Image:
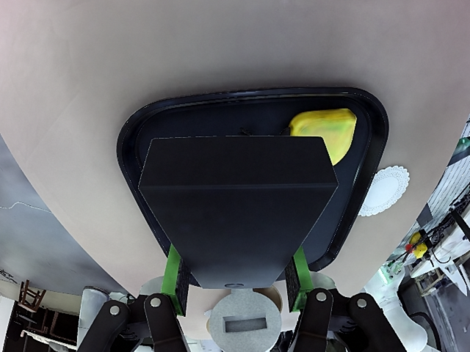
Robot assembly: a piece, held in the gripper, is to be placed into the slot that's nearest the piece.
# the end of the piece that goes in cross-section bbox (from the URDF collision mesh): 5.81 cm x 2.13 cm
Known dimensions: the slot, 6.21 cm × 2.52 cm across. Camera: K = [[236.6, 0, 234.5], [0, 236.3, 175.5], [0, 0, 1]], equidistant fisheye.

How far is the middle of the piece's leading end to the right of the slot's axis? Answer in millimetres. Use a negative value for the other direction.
0.0
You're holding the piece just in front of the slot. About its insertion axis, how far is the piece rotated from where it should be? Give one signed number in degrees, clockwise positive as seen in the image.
+4°
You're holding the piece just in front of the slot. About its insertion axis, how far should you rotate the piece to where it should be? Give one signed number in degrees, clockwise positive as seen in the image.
-4°
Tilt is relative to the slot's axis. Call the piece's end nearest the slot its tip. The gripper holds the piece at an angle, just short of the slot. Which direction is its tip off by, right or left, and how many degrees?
Left, 5 degrees
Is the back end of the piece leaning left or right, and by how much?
Right, 5°
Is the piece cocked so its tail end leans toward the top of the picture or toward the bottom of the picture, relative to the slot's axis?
Down
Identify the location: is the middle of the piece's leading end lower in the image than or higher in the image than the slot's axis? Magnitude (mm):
Higher, 6.7 mm
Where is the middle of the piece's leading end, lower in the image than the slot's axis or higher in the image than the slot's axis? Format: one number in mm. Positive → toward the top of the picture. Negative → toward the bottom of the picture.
6.7
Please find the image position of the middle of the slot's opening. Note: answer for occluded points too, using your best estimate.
(245, 323)
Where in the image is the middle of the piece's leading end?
(236, 277)
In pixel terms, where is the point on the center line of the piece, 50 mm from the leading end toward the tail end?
(236, 261)
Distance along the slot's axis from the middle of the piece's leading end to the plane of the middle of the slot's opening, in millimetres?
Unclear from nearly end-on: roughly 129 to 165 mm. A look from the side would settle it.
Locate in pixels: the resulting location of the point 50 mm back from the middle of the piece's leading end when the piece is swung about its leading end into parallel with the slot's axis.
(230, 248)
